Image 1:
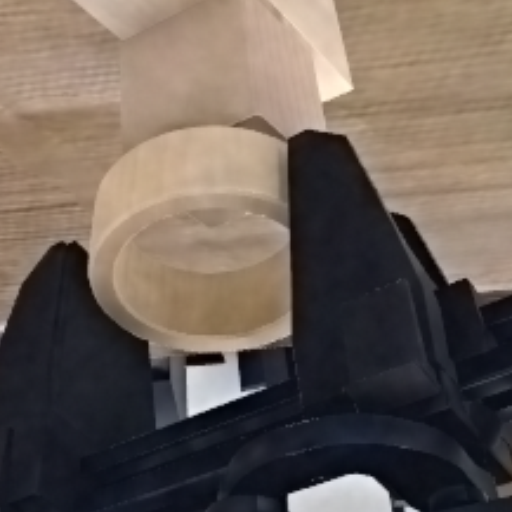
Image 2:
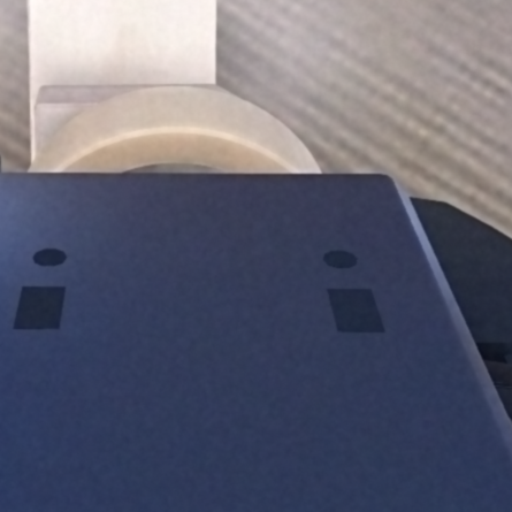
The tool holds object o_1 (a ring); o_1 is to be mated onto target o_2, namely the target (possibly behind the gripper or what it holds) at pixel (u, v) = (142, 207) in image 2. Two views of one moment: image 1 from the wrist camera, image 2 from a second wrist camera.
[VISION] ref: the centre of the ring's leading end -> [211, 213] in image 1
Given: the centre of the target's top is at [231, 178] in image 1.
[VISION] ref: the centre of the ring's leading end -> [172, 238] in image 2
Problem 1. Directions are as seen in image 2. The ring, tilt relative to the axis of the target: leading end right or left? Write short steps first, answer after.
Leading end at [172, 238]
10 mm back along its center line: [173, 273]
If it were straight, that would be at [180, 255]
The difference has a component of 6.7 px left
At about 8.22 px/mm, that's 6.7 / 8.22 = 0.8 mm
Its back end leans asin(0.8 / 10) = 5° that way, so its leading end points right
Final answer: Right
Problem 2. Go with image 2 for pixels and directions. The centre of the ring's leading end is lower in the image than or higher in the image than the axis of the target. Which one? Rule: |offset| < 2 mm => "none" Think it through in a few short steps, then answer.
Leading end at [172, 238], target at [142, 207]
Gap along the axis ≈ 7.1 mm
Pushed straight on, it lands at [167, 227]
Its miss has a component of 19.9 px toward the bottom of the picture
Scale that way ≈ 7.25 px/mm
Offset = 19.9 / 7.25 = 2.7 mm
Final answer: Lower
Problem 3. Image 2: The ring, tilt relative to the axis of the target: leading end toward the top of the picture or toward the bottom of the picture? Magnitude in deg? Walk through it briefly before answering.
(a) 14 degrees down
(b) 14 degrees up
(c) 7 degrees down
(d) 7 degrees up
Leading end at [172, 238]
10 mm back along its center line: [173, 273]
If it were straight, that would be at [180, 255]
The difference has a component of 18.9 px toward the bottom of the picture
At about 8.03 px/mm, that's 18.9 / 8.03 = 2.4 mm
Its back end leans asin(2.4 / 10) = 14° that way, so its leading end points toward the top of the picture
Final answer: b
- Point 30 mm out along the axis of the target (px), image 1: [250, 337]
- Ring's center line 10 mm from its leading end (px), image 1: [212, 257]
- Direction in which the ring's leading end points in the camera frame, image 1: [0.02, -0.61, 0.79]
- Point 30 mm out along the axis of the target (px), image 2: [161, 256]
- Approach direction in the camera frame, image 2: [-0.05, -0.20, 0.98]
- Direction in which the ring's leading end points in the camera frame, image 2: [0.03, -0.42, 0.91]
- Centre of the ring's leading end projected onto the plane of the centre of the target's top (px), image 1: [208, 178]
